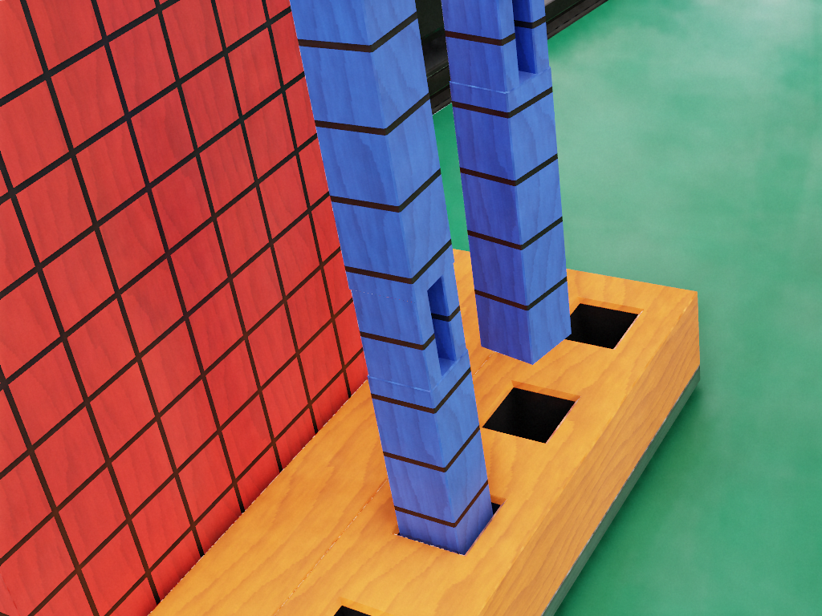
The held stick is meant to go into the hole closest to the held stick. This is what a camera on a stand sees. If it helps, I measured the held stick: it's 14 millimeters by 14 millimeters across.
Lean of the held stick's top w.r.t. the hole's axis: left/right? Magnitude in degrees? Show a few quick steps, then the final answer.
Leading end at (526, 340)
50 mm back along its center line: (505, 124)
If it were straight, that would be at (500, 129)
The difference has a component of 5.0 px right
At about 5.2 px/mm, that's 5.0 / 5.2 = 1.0 mm
Its top leans asin(1.0 / 50) = 1° that way, so its leading end points left
=> 1° right
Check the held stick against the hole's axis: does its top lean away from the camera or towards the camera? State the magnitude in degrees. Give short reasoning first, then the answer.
If it were straight, the held stick would be seen about 55° from end-on
It's seen about 57° from end-on
Its top leans 57 - 55 = 2° away from the camera, so its leading end points towards the camera
=> 2° away
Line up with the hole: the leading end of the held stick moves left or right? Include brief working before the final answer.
Leading end at (526, 340), hole at (528, 410)
Gap along the axis ≈ 17.7 mm
Pushed straight in, it lands at (534, 405)
Its miss has a component of 6.3 px right
Scale that way ≈ 4.56 px/mm
Offset = 6.3 / 4.56 = 1.4 mm
=> Left
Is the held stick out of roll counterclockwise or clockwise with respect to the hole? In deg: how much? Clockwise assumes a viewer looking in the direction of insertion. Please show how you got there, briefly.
Across its leading end, its midline runs from (500, 331) to (552, 349)
Matched to the hole, that would run from (497, 334) to (555, 346)
So it's rolled about 10° clockwise
=> 10° clockwise
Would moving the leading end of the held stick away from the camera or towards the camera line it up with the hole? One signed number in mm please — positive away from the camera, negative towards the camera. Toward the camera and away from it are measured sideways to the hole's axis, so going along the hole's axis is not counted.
-1.6
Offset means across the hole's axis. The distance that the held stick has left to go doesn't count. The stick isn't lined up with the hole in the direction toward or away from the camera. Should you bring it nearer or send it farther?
Nearer
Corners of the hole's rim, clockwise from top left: (512, 382), (578, 397), (545, 441), (478, 425)
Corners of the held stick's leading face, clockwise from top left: (480, 347), (519, 316), (572, 334), (532, 366)
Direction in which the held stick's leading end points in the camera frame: [0.13, 0.85, 0.51]
